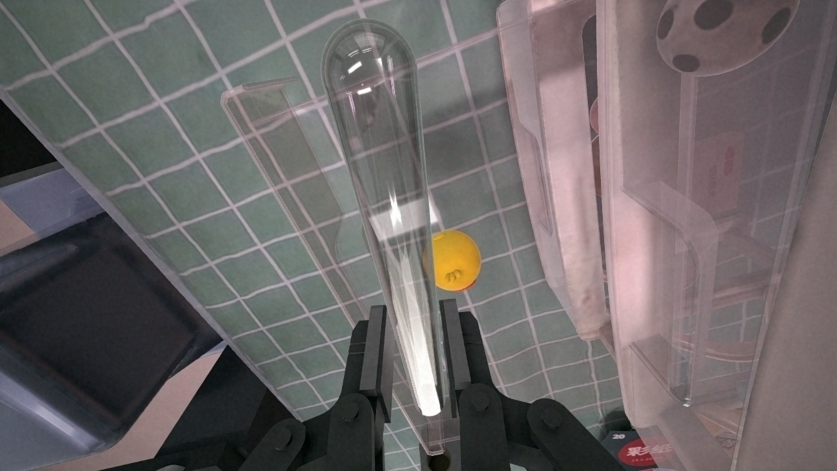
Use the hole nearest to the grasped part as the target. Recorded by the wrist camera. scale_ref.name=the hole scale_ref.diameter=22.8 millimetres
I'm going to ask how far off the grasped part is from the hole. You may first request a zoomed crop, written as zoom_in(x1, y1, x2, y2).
zoom_in(340, 271, 540, 471)
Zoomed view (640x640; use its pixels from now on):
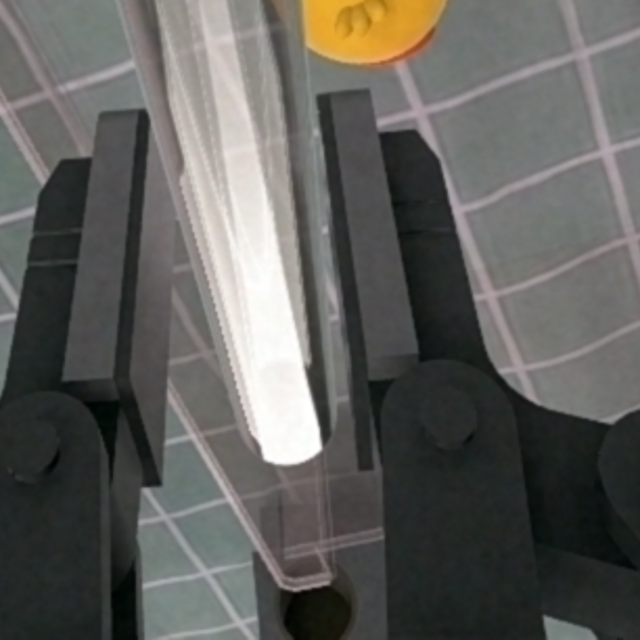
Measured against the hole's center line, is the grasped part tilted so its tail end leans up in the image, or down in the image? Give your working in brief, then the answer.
Leading end at (286, 410)
50 mm back along its center line: (266, 300)
If it were straight, that would be at (267, 282)
The difference has a component of 17.3 px down in the image
At about 6.13 px/mm, that's 17.3 / 6.13 = 2.8 mm
Its tail end leans asin(2.8 / 50) = 3° that way, so its leading end points up in the image
Final answer: down
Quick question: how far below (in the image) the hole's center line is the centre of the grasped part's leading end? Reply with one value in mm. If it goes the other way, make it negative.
11.5
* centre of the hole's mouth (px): (315, 604)
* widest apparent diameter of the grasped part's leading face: 110 px
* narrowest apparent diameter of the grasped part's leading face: 103 px
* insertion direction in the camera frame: [0.08, 0.74, 0.67]
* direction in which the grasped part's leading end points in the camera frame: [0.09, 0.70, 0.71]
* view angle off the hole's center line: 13°
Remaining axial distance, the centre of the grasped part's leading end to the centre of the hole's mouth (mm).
Can't tell exactly from nearly end-on: probably 149 to 190 mm. A side view would settle it.
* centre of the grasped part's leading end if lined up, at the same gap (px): (276, 350)
